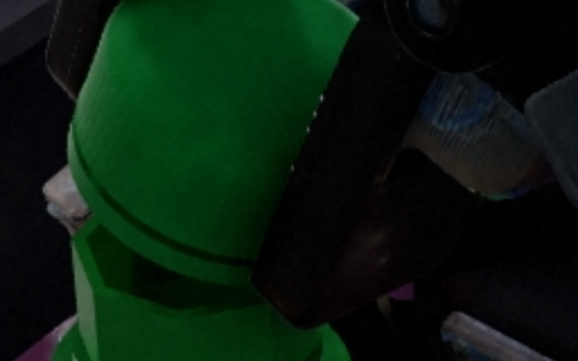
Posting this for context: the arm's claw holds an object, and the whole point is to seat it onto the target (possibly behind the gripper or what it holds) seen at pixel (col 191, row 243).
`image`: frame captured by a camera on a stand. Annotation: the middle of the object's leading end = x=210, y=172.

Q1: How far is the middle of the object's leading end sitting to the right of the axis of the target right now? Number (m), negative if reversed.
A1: +0.0022
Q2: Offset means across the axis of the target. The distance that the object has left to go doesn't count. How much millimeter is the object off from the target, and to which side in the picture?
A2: 2.2 mm to the right
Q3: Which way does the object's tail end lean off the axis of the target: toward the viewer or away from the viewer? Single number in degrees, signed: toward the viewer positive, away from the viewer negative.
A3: +11
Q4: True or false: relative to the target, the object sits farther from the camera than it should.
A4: True
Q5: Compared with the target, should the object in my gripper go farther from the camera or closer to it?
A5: It should go closer to the camera.
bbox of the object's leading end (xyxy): [66, 67, 355, 286]
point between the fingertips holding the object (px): x=234, y=171
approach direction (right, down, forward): [0.14, 0.83, 0.54]
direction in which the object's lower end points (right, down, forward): [-0.14, 0.69, 0.71]
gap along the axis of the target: 0.0072 m
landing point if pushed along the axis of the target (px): x=213, y=229
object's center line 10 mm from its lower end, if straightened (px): x=207, y=88
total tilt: 21 degrees
